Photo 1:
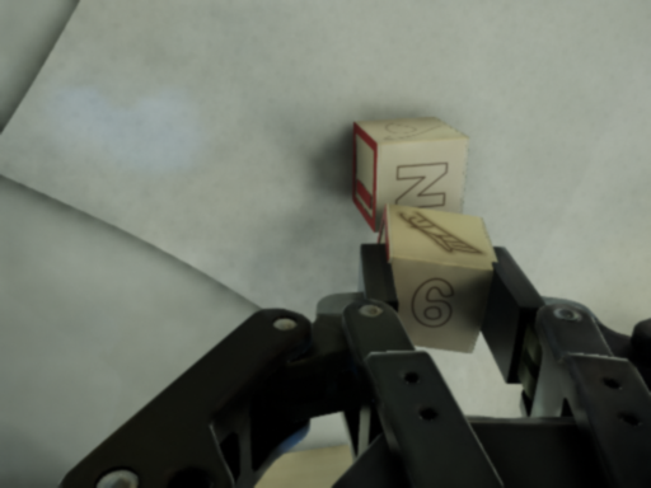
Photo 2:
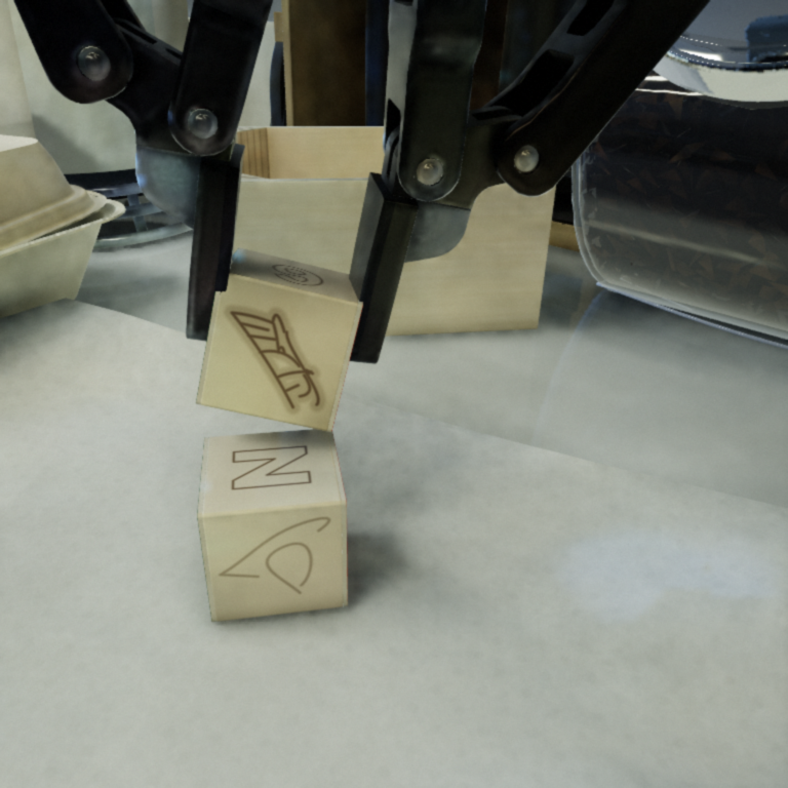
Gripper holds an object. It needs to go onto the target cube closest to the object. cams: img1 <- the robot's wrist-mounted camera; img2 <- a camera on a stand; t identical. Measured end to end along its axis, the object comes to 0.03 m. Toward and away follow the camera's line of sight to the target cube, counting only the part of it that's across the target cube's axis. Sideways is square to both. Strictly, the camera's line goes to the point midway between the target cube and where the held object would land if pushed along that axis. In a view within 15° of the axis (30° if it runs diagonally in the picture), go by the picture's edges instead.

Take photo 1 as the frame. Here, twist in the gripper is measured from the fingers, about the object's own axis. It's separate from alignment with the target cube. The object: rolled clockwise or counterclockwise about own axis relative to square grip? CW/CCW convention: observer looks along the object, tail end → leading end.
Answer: clockwise
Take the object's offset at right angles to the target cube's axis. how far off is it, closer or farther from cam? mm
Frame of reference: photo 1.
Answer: farther, 13 mm
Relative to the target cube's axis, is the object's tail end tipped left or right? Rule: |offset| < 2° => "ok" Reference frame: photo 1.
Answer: left
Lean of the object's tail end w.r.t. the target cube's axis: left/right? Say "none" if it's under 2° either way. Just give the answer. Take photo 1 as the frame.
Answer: left
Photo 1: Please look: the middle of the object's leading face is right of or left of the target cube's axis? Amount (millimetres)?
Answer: left, 13 mm
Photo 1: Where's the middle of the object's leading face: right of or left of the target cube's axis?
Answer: left
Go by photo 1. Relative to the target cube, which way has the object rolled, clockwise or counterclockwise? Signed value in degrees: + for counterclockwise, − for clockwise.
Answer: -8
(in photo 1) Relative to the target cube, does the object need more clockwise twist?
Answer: No.
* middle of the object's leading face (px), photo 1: [423, 249]
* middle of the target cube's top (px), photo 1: [421, 186]
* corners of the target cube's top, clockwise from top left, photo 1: [377, 143], [470, 137], [461, 225], [374, 233]
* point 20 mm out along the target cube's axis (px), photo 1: [445, 209]
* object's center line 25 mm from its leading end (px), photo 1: [430, 297]
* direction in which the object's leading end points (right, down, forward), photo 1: [0.05, -0.53, 0.85]
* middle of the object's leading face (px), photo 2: [270, 395]
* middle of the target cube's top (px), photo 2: [270, 466]
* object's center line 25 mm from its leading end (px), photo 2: [292, 293]
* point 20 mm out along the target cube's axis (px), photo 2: [264, 385]
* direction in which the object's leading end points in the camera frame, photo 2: [-0.25, 0.91, 0.33]
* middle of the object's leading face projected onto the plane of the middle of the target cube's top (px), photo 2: [272, 422]
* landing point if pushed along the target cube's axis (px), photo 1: [415, 240]
